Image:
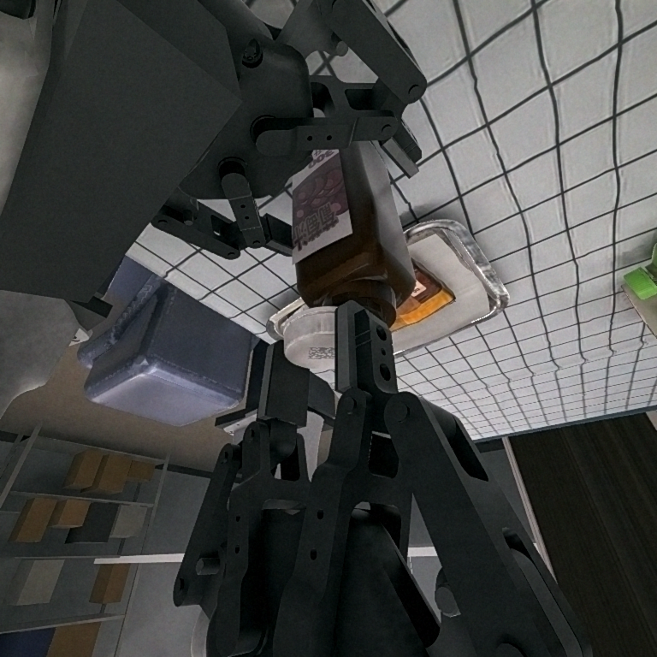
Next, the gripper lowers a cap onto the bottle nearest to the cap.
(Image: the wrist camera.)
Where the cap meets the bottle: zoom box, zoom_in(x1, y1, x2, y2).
zoom_in(210, 220, 420, 430)
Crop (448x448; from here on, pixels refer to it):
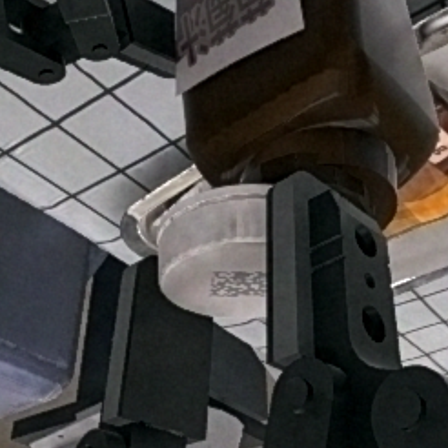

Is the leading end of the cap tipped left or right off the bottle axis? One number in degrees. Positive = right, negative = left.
-1.6

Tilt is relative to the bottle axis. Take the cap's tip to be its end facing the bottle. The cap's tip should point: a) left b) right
b

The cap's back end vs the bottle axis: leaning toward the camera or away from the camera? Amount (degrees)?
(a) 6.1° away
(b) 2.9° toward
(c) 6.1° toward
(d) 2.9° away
a

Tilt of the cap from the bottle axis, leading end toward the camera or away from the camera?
Toward

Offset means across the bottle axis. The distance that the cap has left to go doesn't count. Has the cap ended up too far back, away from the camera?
No

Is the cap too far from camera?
No

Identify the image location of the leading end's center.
(246, 232)

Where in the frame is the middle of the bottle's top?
(305, 225)

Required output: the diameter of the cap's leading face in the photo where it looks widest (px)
177 px

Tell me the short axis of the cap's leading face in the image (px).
88 px

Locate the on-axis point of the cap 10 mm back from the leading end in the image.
(249, 273)

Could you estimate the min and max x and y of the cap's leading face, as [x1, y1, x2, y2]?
[157, 183, 334, 271]

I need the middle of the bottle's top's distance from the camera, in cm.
16.6 cm

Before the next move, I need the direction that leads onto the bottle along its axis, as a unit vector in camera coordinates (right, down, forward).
[-0.02, -0.81, 0.58]

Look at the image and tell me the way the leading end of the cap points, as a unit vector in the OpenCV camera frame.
[-0.05, -0.87, 0.49]

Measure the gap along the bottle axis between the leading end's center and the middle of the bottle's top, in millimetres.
10.1 mm

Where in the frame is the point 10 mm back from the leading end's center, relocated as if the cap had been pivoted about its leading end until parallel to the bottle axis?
(247, 271)

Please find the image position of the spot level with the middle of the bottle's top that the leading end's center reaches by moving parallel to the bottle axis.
(246, 196)
